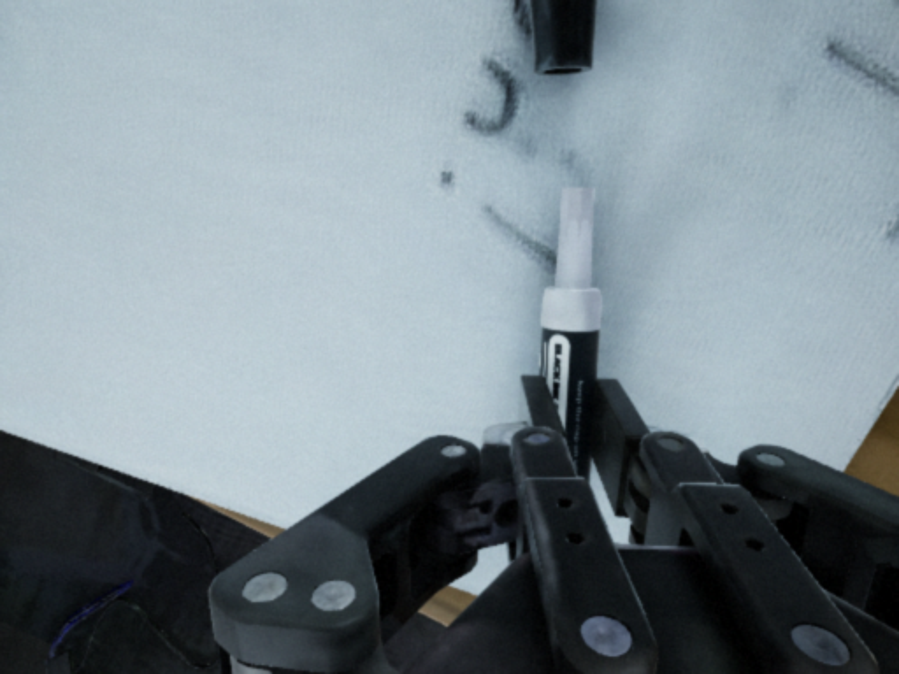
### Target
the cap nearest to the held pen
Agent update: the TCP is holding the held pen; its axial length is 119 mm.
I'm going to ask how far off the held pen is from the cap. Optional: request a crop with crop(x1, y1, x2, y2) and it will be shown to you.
crop(370, 10, 730, 370)
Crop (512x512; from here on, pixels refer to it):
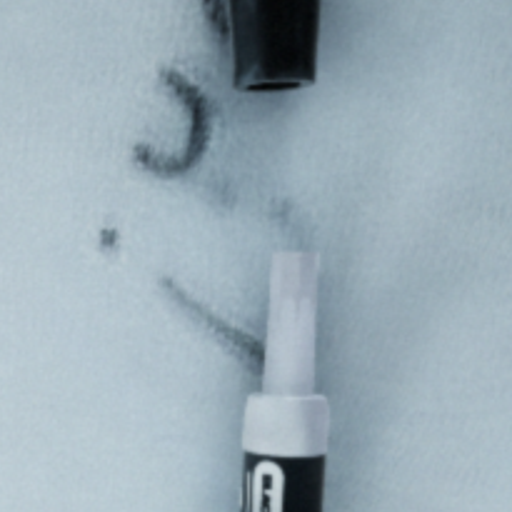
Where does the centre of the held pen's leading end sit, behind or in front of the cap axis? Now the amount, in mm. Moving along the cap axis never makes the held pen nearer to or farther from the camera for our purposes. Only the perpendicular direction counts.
Unclear from this view: probably between 6.0 mm in front and 7.0 mm behind. I'd look again from closer, or from another side.
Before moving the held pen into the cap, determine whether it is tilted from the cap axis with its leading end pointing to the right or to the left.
Right
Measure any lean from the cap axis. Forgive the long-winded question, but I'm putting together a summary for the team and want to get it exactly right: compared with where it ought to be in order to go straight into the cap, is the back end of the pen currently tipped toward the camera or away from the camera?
Toward
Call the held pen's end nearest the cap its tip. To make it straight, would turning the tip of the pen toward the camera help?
Yes
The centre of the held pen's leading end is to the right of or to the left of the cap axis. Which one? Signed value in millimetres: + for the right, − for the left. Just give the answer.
+4.7
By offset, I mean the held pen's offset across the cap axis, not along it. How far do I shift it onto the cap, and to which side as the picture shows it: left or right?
4.7 mm to the left
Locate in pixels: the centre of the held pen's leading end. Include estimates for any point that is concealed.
(295, 253)
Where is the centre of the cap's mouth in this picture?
(273, 86)
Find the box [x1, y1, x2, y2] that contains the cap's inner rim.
[246, 81, 301, 90]
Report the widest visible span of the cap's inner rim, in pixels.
56
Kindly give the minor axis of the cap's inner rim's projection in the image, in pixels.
8
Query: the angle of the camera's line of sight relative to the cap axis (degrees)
82
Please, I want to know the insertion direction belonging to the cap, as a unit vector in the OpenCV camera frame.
[-0.04, -0.96, -0.27]
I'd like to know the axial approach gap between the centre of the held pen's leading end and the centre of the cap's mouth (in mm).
30.3
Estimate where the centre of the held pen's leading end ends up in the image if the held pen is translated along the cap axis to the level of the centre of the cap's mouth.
(299, 82)
